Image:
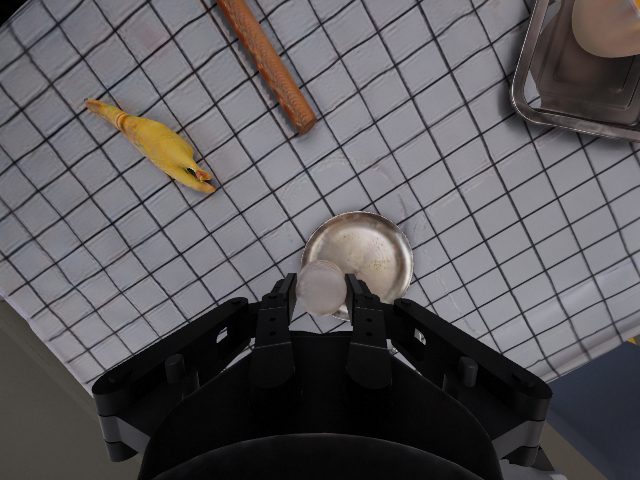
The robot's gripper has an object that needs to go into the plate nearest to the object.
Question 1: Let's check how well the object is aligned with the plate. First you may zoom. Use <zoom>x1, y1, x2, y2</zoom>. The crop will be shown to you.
<zoom>190, 80, 500, 390</zoom>
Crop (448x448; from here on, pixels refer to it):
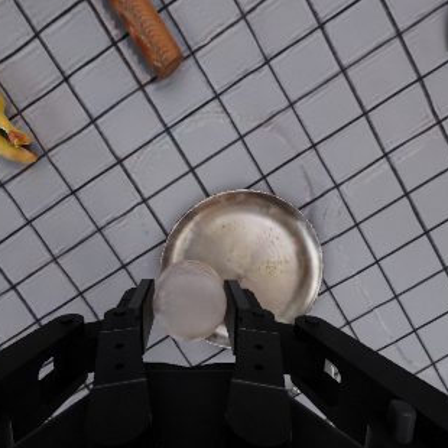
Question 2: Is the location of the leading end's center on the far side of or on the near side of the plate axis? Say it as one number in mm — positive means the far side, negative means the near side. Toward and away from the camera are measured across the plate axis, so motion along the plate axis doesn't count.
-25.8
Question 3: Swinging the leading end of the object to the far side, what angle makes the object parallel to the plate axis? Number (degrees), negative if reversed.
2
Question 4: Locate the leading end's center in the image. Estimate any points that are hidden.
(189, 292)
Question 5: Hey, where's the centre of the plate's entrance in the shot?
(242, 272)
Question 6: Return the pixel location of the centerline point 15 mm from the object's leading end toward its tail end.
(189, 304)
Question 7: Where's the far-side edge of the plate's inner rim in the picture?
(265, 342)
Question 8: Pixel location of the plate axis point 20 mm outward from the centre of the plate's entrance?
(247, 280)
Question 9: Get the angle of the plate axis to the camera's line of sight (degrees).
20 degrees
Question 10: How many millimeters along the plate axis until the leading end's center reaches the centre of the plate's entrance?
Unclear from this far: roughly 69 to 95 mm. A closer look would help.
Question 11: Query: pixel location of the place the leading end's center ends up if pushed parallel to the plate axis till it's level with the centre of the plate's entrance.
(189, 258)
